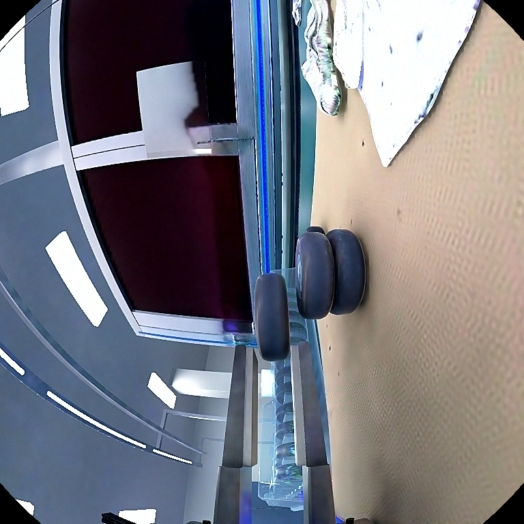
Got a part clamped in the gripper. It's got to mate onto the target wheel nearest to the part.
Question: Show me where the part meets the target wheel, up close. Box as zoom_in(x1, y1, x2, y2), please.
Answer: zoom_in(130, 220, 380, 470)
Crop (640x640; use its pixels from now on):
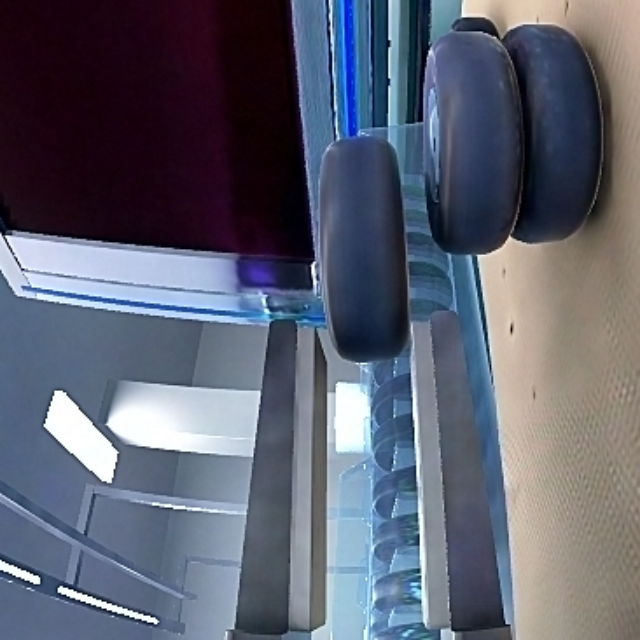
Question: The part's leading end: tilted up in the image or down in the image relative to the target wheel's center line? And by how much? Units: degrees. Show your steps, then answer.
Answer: Leading end at (403, 247)
10 mm back along its center line: (352, 250)
If it were straight, that would be at (351, 247)
The difference has a component of 2.5 px down in the image
At about 5.11 px/mm, that's 2.5 / 5.11 = 0.5 mm
Its rear end leans asin(0.5 / 10) = 3° that way, so its leading end points up in the image
=> Up, 3 degrees
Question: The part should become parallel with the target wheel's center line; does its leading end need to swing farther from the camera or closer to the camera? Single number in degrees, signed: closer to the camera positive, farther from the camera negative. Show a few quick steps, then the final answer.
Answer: If it were straight, the part would be seen about 87° from end-on
It's seen about 88° from end-on
Its rear end leans 88 - 87 = 1° farther from the camera, so its leading end points closer to the camera
=> -1
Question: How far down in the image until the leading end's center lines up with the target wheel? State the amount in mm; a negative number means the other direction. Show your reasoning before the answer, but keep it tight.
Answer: Leading end at (403, 247), target wheel at (429, 143)
Gap along the axis ≈ 5.5 mm
Pushed straight on, it lands at (432, 246)
Its miss has a component of 102.7 px down in the image
Scale that way ≈ 5.14 px/mm
Offset = 102.7 / 5.14 = 20.0 mm
=> -20.0
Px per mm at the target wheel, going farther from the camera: 0.7
